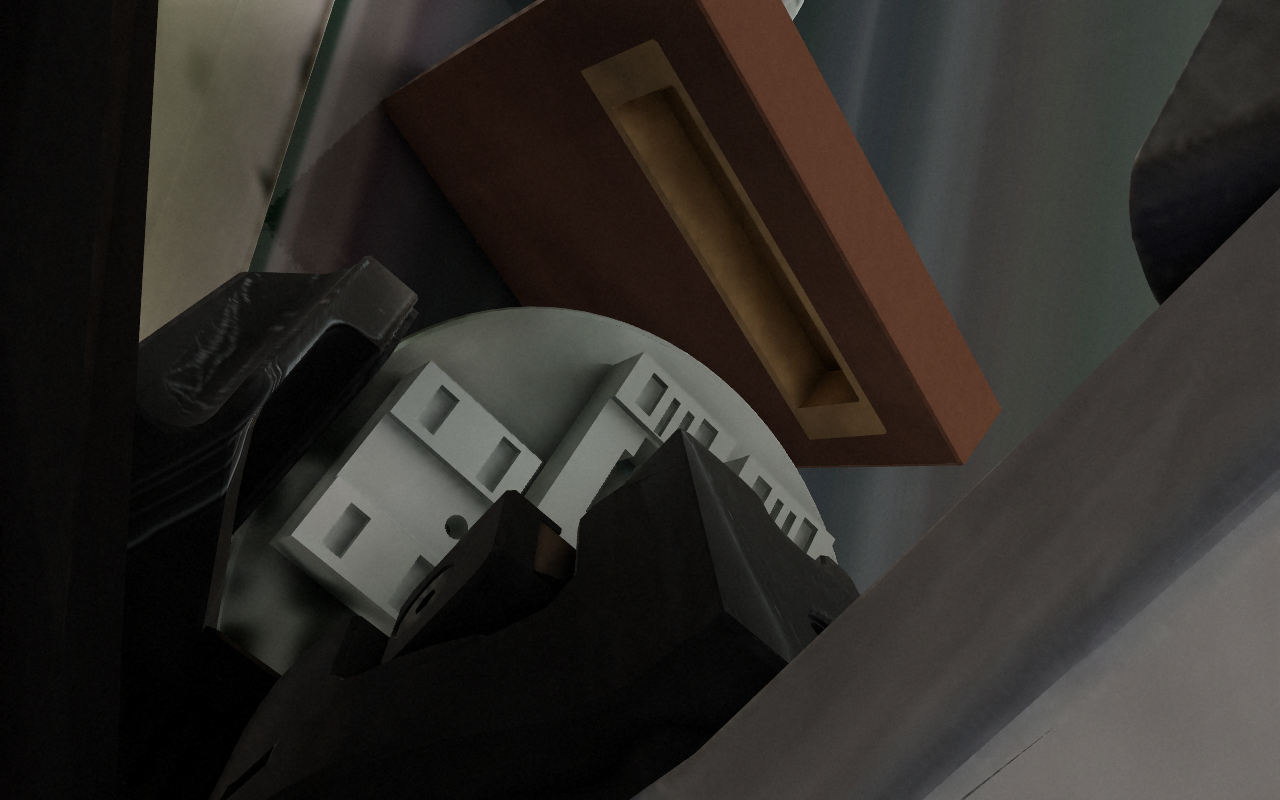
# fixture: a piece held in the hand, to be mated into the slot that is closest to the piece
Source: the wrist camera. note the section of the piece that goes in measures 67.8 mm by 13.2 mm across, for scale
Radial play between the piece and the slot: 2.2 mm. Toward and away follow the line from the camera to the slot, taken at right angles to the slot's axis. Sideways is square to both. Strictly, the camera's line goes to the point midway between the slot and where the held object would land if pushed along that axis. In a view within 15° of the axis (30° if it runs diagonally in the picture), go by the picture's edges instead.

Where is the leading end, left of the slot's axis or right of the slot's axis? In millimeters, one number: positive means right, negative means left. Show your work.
Leading end at (719, 404), slot at (739, 259)
Gap along the axis ≈ 31.8 mm
Pushed straight in, it lands at (815, 296)
Its miss has a component of 80.5 px right
Scale that way ≈ 5.33 px/mm
Offset = 80.5 / 5.33 = 15.1 mm
Answer: +15.1
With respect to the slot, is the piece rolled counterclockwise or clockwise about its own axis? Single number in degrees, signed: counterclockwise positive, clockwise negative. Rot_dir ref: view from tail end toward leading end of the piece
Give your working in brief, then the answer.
Across its leading end, its midline runs from (671, 356) to (766, 451)
Matched to the slot, that would run from (678, 354) to (759, 453)
So it's rolled about 8° counterclockwise
Answer: +8
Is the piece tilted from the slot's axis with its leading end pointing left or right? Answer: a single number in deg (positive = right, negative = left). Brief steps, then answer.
Leading end at (719, 404)
10 mm back along its center line: (694, 448)
If it were straight, that would be at (686, 442)
The difference has a component of 9.3 px right
At about 6.02 px/mm, that's 9.3 / 6.02 = 1.5 mm
Its tail end leans asin(1.5 / 10) = 9° that way, so its leading end points left
Answer: -9
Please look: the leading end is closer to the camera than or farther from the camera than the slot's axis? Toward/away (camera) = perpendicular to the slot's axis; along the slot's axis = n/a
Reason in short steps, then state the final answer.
Leading end at (719, 404), slot at (739, 259)
Gap along the axis ≈ 31.8 mm
Pushed straight in, it lands at (815, 296)
Its miss has a component of 24.2 px closer to the camera
Scale that way ≈ 3.43 px/mm
Offset = 24.2 / 3.43 = 7.1 mm
Answer: closer
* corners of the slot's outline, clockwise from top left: (611, 108), (671, 81), (862, 403), (797, 408)
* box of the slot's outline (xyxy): [611, 81, 862, 408]
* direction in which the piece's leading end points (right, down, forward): [0.46, -0.72, 0.52]
